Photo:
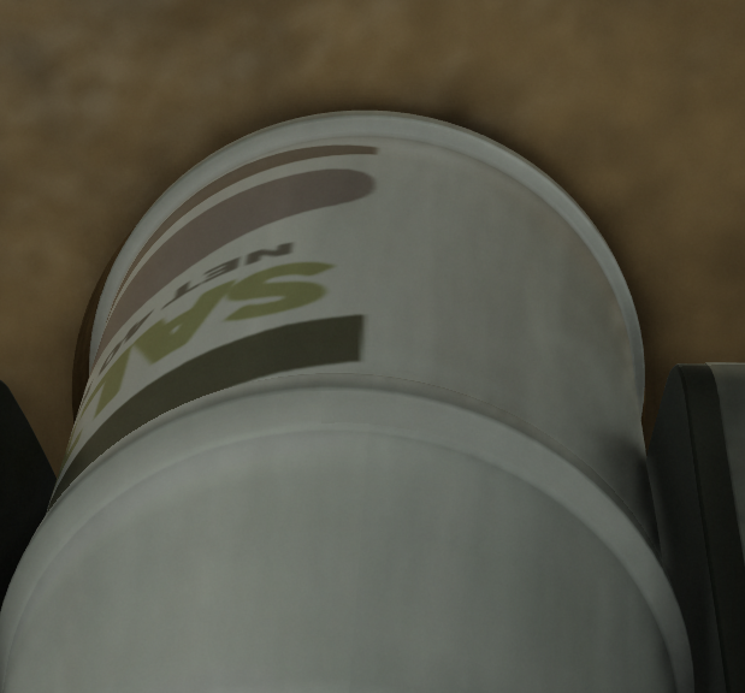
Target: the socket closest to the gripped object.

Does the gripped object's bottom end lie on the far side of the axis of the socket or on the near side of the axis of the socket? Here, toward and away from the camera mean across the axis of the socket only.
near side
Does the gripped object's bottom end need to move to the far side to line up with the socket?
yes
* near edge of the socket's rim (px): (375, 129)
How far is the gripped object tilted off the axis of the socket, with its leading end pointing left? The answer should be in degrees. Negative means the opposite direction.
0
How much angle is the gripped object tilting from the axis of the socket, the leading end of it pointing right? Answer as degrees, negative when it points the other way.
0
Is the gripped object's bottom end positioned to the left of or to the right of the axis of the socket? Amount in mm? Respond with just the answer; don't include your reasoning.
0.6 mm right
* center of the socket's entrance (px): (357, 412)
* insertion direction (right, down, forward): [0.02, -0.34, 0.94]
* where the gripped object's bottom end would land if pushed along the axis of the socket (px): (366, 366)
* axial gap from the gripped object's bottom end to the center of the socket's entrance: 3.1 mm
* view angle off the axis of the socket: 23 degrees
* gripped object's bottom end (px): (366, 379)
